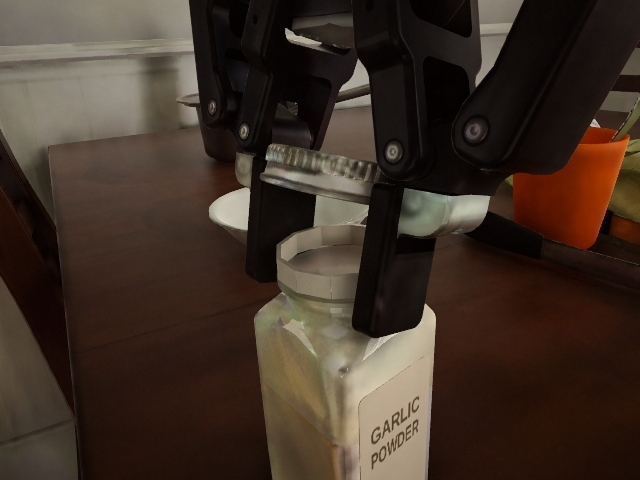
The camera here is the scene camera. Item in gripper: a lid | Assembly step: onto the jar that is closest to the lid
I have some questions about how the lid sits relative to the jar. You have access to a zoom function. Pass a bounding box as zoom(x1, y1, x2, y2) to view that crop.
zoom(220, 120, 480, 380)
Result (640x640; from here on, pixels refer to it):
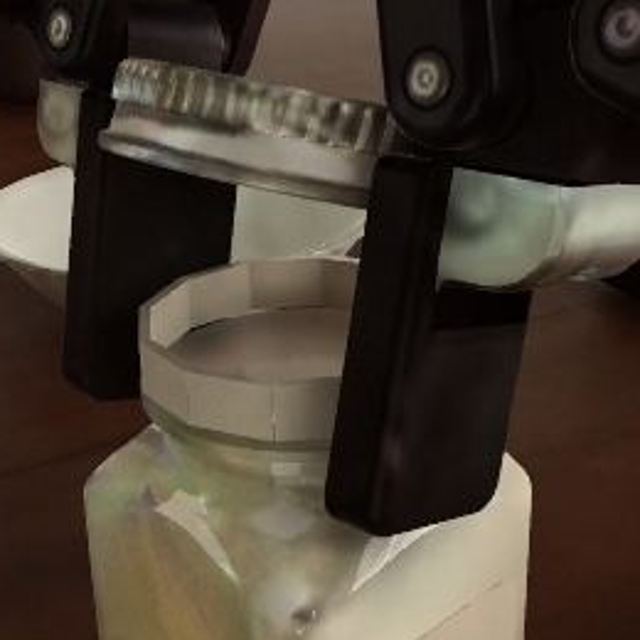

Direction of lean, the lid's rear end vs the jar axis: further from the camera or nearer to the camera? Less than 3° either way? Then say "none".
further

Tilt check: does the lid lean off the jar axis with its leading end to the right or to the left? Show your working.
Leading end at (294, 183)
10 mm back along its center line: (312, 94)
If it were straight, that would be at (291, 95)
The difference has a component of 21.0 px to the right
At about 9.14 px/mm, that's 21.0 / 9.14 = 2.3 mm
Its rear end leans asin(2.3 / 10) = 13° that way, so its leading end points to the left
Final answer: left

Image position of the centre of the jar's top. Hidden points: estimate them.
(299, 311)

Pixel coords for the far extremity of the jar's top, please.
(298, 254)

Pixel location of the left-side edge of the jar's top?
(136, 316)

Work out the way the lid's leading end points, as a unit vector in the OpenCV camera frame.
[-0.19, 0.97, 0.17]

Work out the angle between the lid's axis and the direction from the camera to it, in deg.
86

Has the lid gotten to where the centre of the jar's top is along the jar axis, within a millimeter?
no

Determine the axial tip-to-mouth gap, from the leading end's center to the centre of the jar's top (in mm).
15.5

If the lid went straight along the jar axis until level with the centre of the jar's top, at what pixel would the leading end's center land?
(298, 311)

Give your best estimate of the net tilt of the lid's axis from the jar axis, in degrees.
18
